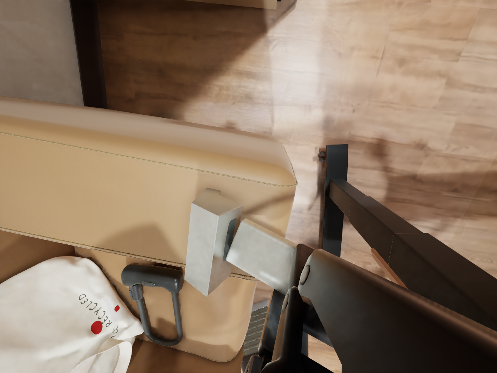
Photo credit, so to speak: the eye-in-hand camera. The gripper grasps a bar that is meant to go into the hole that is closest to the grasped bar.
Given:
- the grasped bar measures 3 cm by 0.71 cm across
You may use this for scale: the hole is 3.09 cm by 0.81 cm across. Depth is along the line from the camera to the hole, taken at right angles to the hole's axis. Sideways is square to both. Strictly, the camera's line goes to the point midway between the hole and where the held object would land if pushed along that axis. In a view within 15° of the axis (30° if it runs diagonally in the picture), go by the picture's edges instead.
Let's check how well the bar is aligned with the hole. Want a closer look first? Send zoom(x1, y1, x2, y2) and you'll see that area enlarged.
zoom(190, 190, 300, 300)
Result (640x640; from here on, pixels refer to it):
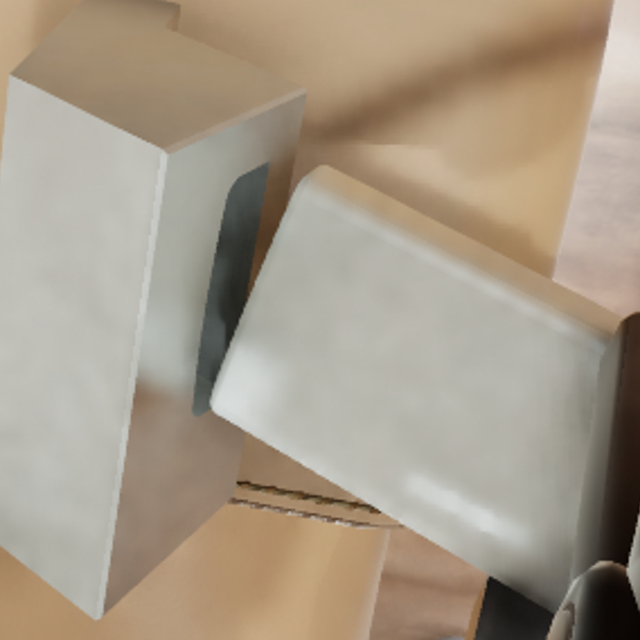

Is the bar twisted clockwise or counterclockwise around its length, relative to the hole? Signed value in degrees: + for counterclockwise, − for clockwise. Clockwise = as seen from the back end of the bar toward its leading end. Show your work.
Across its leading end, its midline runs from (211, 400) to (307, 168)
Matched to the hole, that would run from (221, 389) to (298, 175)
So it's rolled about 10° clockwise
Answer: -10

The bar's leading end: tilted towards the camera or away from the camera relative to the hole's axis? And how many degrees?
15 degrees towards
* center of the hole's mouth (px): (227, 295)
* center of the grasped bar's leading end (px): (258, 287)
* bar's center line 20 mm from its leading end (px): (420, 377)
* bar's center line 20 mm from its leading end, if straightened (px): (414, 371)
